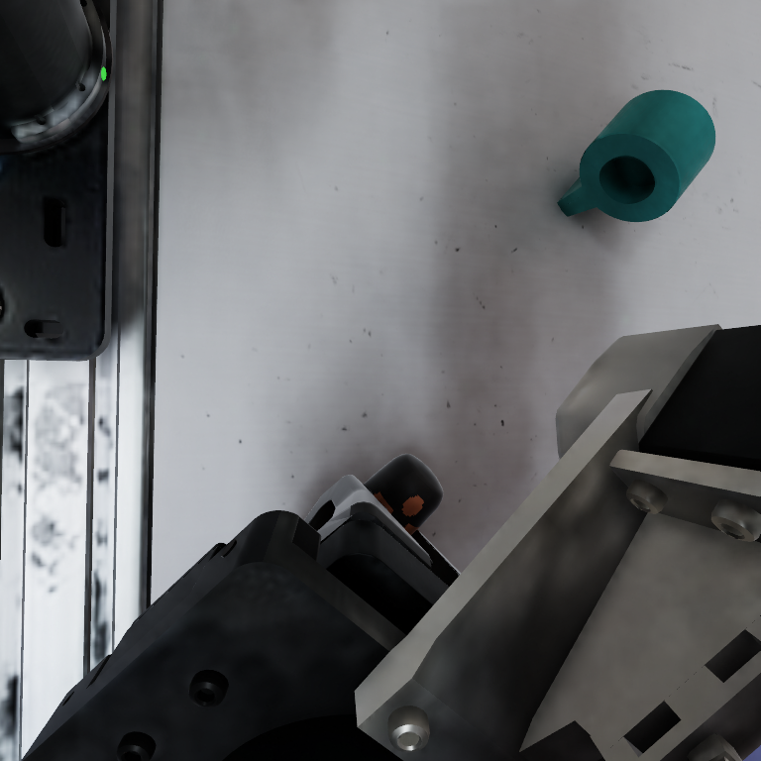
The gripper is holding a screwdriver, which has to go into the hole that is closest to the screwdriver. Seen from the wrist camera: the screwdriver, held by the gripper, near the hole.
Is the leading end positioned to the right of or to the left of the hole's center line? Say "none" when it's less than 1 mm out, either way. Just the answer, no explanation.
Right
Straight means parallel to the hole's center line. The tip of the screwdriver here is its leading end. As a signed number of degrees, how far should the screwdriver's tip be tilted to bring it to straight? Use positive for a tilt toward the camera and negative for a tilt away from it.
-20°
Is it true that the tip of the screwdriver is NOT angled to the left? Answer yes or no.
yes
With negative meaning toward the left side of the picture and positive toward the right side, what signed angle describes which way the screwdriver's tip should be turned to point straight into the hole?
-7°
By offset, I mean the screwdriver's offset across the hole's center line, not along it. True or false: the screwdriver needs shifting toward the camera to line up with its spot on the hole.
False
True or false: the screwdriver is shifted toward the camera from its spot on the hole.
True
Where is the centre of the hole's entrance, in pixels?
[625, 180]
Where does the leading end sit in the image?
[429, 470]
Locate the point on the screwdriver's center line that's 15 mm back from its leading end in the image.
[398, 498]
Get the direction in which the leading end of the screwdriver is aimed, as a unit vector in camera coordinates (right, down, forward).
[0.71, -0.69, -0.14]
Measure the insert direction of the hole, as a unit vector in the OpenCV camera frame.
[0.65, -0.73, 0.22]
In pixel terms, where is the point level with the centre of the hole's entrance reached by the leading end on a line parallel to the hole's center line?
[669, 172]
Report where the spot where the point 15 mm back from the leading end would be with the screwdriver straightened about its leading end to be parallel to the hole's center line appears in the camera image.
[401, 504]
